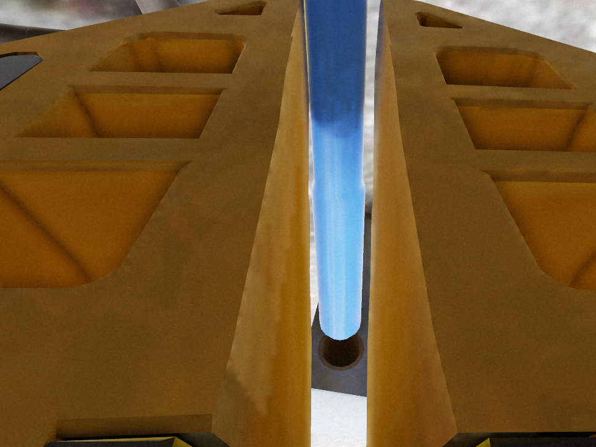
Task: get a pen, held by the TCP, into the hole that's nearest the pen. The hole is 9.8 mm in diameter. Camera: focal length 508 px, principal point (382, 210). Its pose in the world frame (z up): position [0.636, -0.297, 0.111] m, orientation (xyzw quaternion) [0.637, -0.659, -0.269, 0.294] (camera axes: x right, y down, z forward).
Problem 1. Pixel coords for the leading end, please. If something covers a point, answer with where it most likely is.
(340, 326)

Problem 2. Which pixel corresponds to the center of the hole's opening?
(341, 348)

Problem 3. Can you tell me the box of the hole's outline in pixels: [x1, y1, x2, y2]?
[321, 331, 360, 366]

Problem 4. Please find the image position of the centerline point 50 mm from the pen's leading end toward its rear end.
(337, 146)

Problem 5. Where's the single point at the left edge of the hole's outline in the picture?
(321, 350)

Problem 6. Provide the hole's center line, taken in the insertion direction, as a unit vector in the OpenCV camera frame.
[-0.04, 0.68, 0.73]

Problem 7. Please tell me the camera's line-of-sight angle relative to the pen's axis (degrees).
34°

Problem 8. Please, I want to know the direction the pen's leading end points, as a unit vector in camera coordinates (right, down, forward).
[-0.05, 0.73, 0.68]

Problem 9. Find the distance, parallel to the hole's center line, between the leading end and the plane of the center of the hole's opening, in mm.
18 mm

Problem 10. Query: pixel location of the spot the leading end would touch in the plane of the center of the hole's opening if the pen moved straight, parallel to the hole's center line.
(341, 363)

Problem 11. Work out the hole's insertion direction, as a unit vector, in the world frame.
[-1.00, 0.06, 0.00]

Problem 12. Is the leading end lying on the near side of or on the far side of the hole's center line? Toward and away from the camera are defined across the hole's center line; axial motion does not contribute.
Near side

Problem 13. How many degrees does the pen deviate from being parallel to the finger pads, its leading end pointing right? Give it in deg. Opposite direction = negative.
1

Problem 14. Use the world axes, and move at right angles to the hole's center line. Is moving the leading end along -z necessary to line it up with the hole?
Yes

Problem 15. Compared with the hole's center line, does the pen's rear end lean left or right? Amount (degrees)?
Right, 1°

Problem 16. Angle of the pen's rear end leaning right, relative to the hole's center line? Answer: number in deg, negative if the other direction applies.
1

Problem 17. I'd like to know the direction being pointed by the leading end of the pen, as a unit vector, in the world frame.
[-1.00, 0.07, 0.07]

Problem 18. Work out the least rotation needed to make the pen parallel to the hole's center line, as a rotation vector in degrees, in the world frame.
[0, -4, 0]

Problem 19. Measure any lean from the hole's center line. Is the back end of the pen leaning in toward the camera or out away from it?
away

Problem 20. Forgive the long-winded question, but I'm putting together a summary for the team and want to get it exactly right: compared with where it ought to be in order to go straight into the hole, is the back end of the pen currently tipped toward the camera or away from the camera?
Away
